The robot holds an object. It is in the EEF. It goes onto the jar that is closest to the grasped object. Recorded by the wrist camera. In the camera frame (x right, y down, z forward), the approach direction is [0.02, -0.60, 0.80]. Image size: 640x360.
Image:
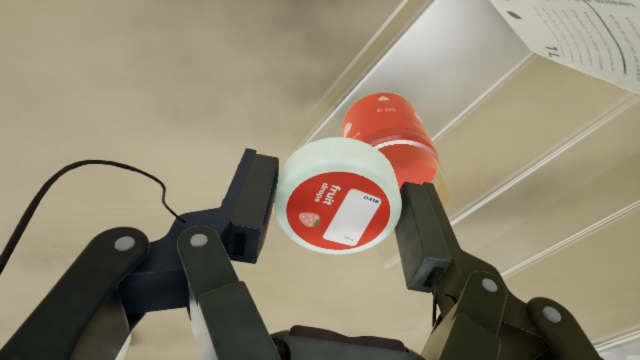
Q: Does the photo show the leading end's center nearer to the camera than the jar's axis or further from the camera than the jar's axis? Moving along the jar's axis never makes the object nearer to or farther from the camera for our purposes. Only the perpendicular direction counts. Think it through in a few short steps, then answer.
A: Leading end at x=336, y=188, jar at x=400, y=202
Gap along the axis ≈ 3.1 mm
Pushed straight on, it lands at x=336, y=184
Its miss has a component of 26.7 px nearer to the camera
Scale that way ≈ 1.57 px/mm
Offset = 26.7 / 1.57 = 17.0 mm
Answer: nearer

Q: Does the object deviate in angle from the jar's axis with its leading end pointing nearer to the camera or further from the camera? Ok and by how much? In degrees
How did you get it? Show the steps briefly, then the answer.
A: If it were straight, the object would be seen about 38° from end-on
It's seen about 37° from end-on
Its rear end leans 38 - 37 = 1° nearer to the camera, so its leading end points further from the camera
Answer: further, 1 deg

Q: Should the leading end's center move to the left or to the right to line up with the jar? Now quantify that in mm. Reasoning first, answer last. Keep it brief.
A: Leading end at x=336, y=188, jar at x=400, y=202
Gap along the axis ≈ 3.1 mm
Pushed straight on, it lands at x=336, y=184
Its miss has a component of 60.1 px to the left
Scale that way ≈ 2.06 px/mm
Offset = 60.1 / 2.06 = 29.2 mm
Answer: right, 29.2 mm
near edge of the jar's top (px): x=397, y=162
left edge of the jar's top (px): x=353, y=208
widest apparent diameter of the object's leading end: 117 px
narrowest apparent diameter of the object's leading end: 94 px
